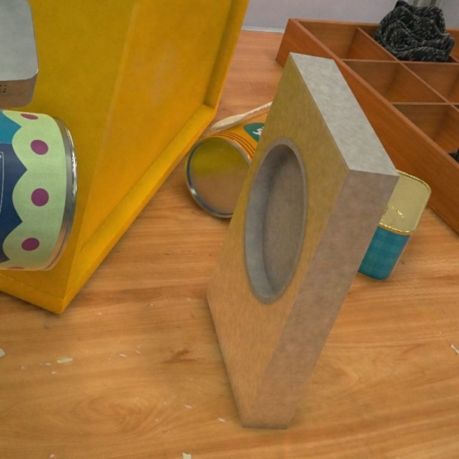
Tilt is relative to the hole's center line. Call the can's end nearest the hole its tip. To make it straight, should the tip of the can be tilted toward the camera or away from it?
The tip should be tilted 10° toward the camera.

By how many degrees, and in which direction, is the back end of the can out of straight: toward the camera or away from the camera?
10°, toward the camera

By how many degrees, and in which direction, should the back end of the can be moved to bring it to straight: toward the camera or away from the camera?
10°, away from the camera

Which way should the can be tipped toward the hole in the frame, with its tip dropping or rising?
dropping
